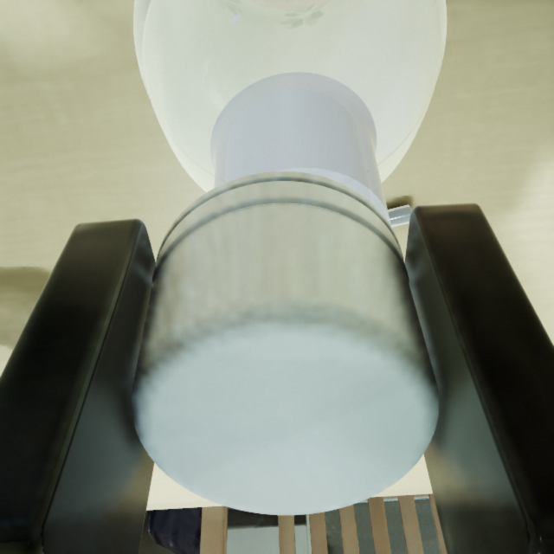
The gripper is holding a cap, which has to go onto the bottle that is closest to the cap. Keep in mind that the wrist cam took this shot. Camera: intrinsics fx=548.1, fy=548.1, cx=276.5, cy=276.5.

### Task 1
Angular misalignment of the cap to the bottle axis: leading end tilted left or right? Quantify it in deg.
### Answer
0°
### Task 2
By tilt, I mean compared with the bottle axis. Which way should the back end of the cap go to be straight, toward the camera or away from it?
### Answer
Away from the camera, by 10°.
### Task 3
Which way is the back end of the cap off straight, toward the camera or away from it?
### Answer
Toward the camera, by 10°.
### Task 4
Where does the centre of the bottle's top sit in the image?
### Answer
(302, 243)
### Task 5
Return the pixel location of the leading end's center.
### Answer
(278, 281)
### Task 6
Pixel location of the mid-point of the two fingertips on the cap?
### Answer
(279, 277)
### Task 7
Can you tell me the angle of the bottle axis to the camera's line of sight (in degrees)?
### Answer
42°
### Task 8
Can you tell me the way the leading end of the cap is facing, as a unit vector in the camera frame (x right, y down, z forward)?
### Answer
[0.00, -0.58, 0.81]
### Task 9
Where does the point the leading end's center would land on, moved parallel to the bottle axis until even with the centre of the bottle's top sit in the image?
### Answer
(277, 242)
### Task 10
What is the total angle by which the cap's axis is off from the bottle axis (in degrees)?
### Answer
10°
